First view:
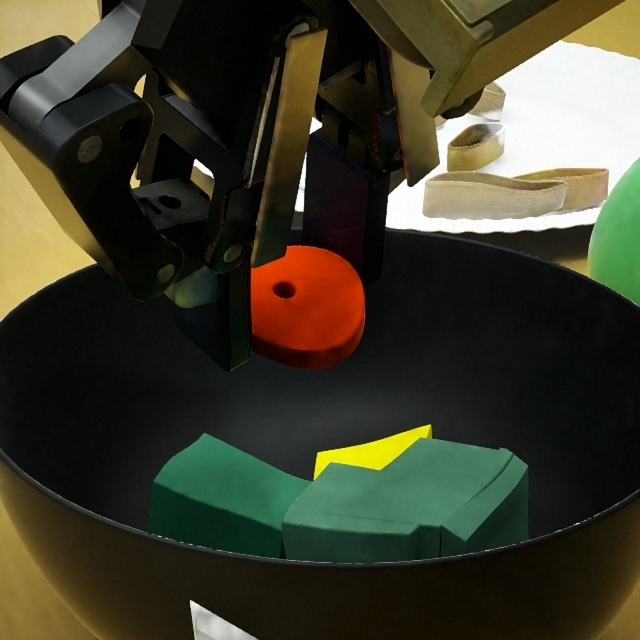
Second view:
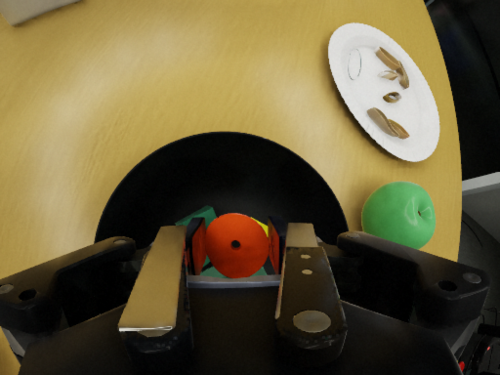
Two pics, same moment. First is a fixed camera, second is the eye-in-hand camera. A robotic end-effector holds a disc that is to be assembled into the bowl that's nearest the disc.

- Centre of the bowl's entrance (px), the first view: [332, 368]
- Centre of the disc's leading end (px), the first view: [294, 318]
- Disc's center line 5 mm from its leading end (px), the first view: [293, 303]
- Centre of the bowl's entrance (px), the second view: [235, 268]
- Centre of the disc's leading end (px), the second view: [237, 245]
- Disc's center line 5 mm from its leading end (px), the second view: [237, 248]
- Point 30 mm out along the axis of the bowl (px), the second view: [248, 277]
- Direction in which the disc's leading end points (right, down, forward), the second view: [-0.03, -0.08, 1.00]
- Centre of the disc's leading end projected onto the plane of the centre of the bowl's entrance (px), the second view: [234, 244]
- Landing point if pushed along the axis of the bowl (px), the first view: [293, 346]

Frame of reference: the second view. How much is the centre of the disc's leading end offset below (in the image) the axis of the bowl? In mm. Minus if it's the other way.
-14.4

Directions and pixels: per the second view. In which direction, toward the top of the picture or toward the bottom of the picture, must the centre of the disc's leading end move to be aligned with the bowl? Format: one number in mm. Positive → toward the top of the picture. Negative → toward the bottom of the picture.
-14.4

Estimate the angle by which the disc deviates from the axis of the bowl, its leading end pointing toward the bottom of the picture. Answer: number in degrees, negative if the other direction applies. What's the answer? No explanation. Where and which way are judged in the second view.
-15.0

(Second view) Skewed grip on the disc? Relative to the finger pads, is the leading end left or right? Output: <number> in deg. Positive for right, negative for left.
0.9

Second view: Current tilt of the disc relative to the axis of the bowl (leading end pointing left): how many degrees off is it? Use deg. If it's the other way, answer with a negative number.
-13.5

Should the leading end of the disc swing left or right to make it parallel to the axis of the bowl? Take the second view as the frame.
Left
